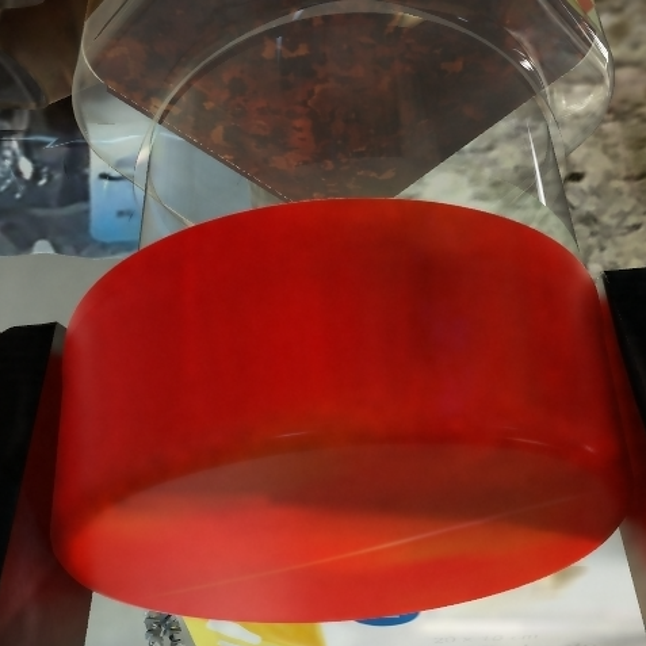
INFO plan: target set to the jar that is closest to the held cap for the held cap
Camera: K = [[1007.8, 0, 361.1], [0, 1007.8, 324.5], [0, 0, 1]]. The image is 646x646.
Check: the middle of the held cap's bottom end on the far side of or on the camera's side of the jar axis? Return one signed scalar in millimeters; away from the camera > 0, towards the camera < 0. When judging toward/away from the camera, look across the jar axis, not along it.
-2.2

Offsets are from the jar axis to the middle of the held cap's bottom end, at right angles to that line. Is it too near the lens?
Yes

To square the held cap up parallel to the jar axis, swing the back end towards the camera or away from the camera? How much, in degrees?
Towards, 6.0°

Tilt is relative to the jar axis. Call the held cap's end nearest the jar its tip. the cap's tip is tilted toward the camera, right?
yes

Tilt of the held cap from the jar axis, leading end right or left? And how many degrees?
Left, 0.5°

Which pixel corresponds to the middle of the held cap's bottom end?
(335, 351)

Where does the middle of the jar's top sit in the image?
(359, 320)

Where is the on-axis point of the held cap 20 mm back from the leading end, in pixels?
(349, 530)

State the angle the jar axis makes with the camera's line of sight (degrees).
53.3°

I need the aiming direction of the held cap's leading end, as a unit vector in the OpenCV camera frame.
[-0.08, -0.86, 0.51]

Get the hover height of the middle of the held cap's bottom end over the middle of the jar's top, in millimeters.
5.6 mm

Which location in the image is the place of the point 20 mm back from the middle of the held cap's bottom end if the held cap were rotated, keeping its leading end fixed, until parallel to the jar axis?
(346, 522)

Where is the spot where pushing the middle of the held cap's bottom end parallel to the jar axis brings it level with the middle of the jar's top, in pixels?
(333, 310)
